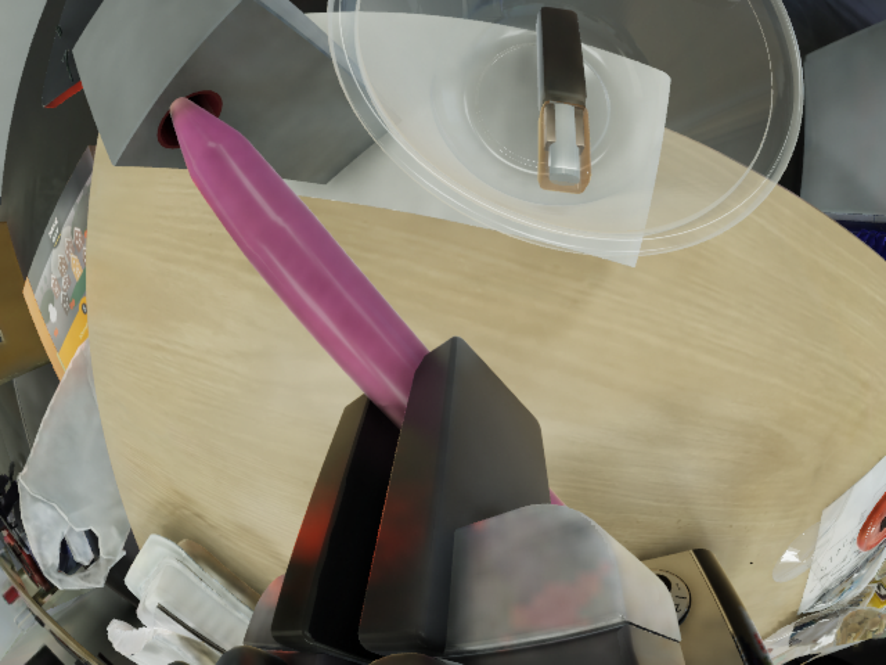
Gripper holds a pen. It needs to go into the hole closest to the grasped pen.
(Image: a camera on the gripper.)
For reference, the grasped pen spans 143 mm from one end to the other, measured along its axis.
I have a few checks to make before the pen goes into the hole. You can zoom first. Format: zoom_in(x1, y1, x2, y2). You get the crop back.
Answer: zoom_in(0, 0, 390, 390)
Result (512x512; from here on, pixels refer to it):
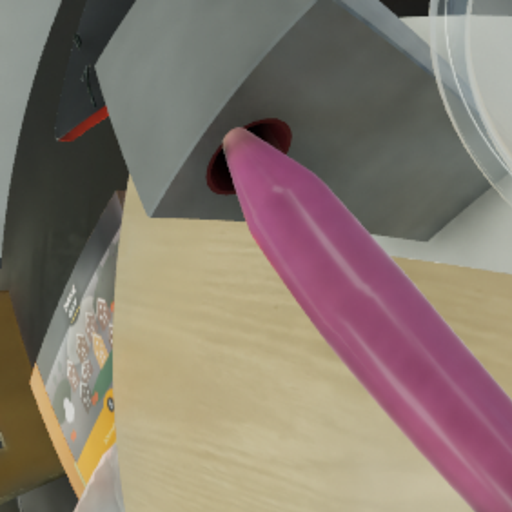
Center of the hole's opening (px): x=249, y=158
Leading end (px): x=231, y=134
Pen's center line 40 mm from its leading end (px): x=435, y=392
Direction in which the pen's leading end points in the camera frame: [-0.62, -0.75, -0.24]
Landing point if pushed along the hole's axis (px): x=224, y=121
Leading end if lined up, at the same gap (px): x=256, y=170
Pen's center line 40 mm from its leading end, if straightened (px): x=408, y=411
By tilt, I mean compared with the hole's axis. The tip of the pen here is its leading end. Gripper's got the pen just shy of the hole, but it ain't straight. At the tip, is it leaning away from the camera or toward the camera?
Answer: Toward
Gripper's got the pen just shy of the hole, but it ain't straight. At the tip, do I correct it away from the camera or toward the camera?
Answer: Away
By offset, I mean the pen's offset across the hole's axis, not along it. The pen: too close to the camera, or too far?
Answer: Too close
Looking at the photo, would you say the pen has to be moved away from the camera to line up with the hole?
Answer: Yes
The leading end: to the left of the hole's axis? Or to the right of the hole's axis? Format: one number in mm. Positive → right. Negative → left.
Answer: -0.5
